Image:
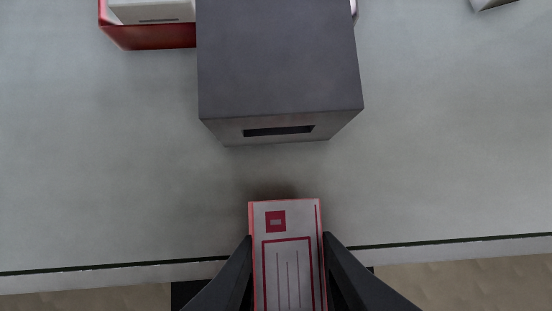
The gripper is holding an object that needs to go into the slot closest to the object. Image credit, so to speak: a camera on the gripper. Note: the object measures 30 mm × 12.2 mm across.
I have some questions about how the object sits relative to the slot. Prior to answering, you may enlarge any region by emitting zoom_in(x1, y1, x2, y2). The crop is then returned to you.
zoom_in(130, 51, 390, 311)
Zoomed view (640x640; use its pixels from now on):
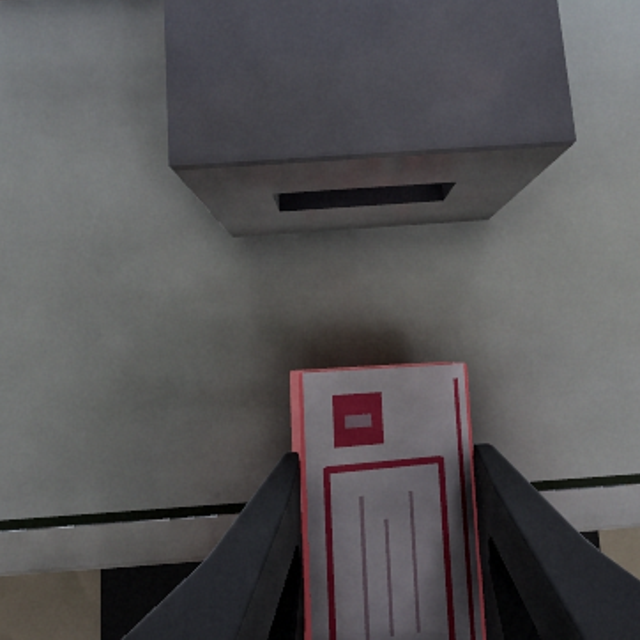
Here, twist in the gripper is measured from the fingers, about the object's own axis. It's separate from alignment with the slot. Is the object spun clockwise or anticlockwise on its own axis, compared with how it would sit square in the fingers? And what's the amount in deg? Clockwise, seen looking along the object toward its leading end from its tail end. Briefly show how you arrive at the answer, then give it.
Across its leading end, its midline runs from (293, 371) to (454, 362)
Square in the fingers, that would run from (293, 370) to (459, 362)
So it's rolled about 15° clockwise
Answer: 15° clockwise
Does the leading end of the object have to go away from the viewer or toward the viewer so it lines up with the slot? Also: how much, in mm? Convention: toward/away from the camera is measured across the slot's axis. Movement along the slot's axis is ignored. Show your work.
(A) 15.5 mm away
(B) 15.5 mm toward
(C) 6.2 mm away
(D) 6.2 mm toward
Leading end at (376, 366), slot at (363, 197)
Gap along the axis ≈ 29.8 mm
Pushed straight in, it lands at (363, 205)
Its miss has a component of 8.1 px away from the viewer
Scale that way ≈ 1.31 px/mm
Offset = 8.1 / 1.31 = 6.2 mm
Answer: D
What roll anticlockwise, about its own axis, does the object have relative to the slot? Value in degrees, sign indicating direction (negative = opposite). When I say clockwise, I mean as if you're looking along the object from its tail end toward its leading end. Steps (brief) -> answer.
Across its leading end, its midline runs from (293, 371) to (454, 362)
Matched to the slot, that would run from (293, 370) to (458, 362)
So it's rolled about 11° clockwise
Answer: -11
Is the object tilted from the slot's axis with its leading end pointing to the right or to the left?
Right
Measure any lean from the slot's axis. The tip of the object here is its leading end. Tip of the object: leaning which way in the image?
Right
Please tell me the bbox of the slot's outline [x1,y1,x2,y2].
[271, 181, 456, 211]
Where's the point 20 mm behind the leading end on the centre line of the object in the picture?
(382, 482)
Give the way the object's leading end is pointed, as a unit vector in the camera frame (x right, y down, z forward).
[-0.05, -0.99, 0.14]
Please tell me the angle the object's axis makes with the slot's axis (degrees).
2
